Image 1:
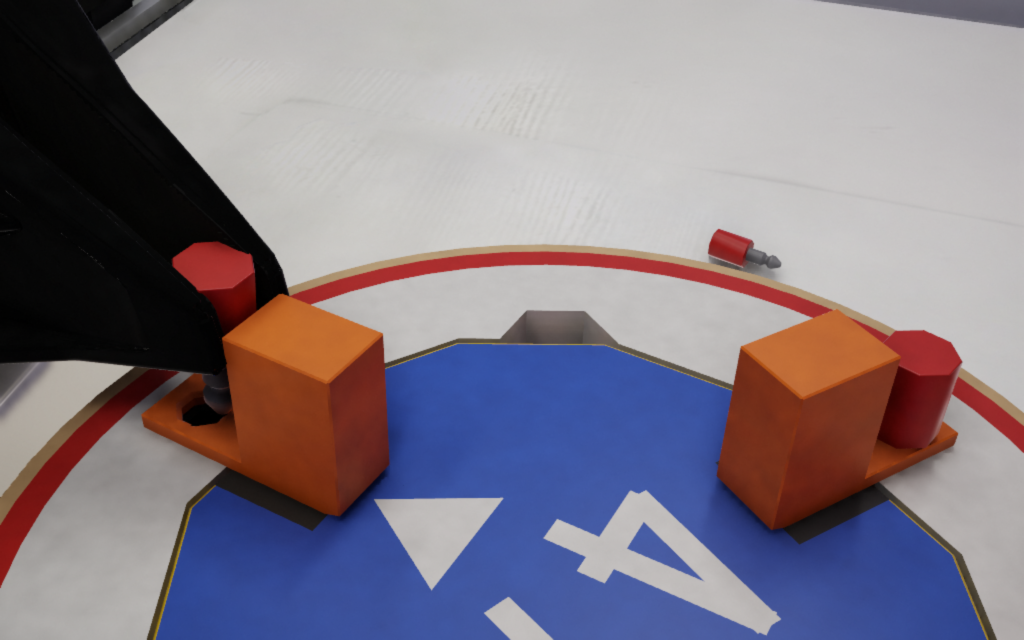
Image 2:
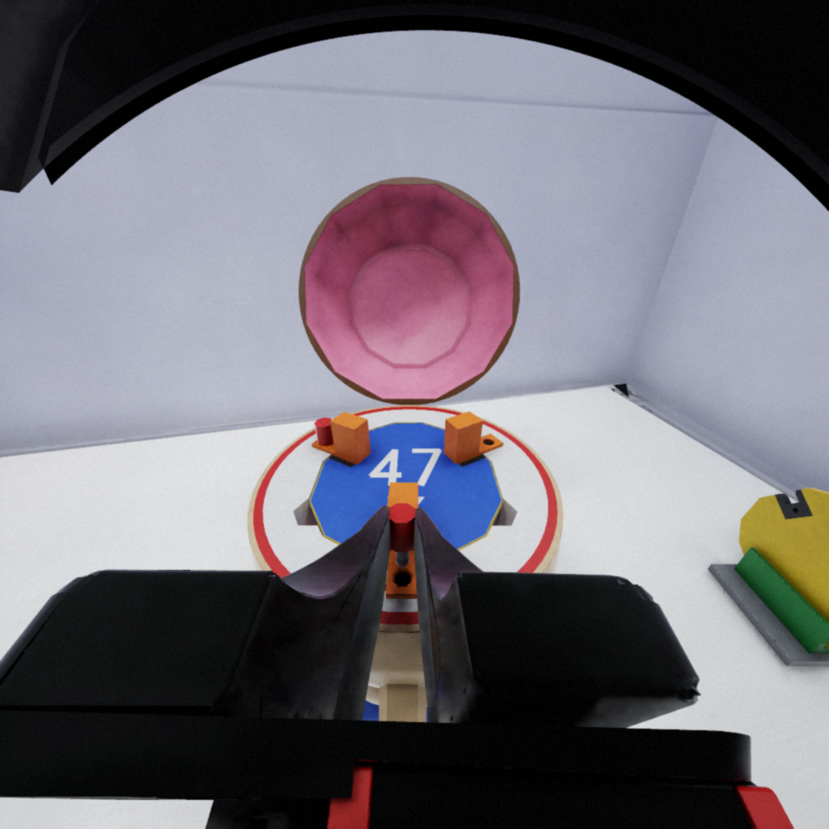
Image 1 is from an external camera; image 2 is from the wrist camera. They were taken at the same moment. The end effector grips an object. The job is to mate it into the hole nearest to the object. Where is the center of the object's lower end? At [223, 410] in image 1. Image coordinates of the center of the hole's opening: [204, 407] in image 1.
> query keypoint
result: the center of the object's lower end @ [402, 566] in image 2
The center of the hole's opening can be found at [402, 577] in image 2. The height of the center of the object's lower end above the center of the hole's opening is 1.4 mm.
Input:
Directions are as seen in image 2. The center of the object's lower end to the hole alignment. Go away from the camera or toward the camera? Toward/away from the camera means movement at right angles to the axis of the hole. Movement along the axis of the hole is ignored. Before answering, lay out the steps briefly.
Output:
Image 2: lower end at [402, 566], hole at [402, 577]
Image 1: lower end at [223, 410], hole at [204, 407]
Let g be the gap along the axis, d the offset away from image 2's camera, and s the offset to the right in image 2
s ≈ 0.4 mm
In image 2 it looks 4.5 mm out along the axis: 0.55 g + 0.83 d = 4.5
In image 1 it looks -1.1 mm out along the axis: 0.76 g - 0.45 d - 0.47 s = -1.1
Solving: g = 1.4 mm, d = 4.5 mm
Final answer: toward

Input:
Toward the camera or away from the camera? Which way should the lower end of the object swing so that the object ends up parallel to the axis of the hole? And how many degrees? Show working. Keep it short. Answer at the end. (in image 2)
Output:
Lower end at [402, 566]
30 mm back along its center line: [401, 515]
If it were straight, that would be at [401, 520]
The difference has a component of 5.7 px away from the camera
At about 1.87 px/mm, that's 5.7 / 1.87 = 3.0 mm
Its upper end leans asin(3.0 / 30) = 6° that way, so its lower end points toward the camera
Final answer: away, 6°

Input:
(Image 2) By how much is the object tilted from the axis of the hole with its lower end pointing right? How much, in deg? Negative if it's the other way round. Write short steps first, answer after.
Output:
Lower end at [402, 566]
30 mm back along its center line: [401, 515]
If it were straight, that would be at [401, 520]
The difference has a component of 0.6 px right
At about 2.42 px/mm, that's 0.6 / 2.42 = 0.2 mm
Its upper end leans asin(0.2 / 30) = 0° that way
Final answer: 0
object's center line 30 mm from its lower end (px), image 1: [213, 272]
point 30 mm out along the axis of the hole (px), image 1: [177, 263]
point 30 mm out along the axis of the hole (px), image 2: [400, 531]
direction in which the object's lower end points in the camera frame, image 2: [0.00, 0.91, 0.42]
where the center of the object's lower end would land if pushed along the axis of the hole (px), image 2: [402, 568]
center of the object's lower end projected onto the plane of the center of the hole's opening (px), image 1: [224, 416]

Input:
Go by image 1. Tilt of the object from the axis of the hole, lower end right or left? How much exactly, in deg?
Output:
left, 4°

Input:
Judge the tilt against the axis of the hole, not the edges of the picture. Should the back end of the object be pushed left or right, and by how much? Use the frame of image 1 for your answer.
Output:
Left, 4°
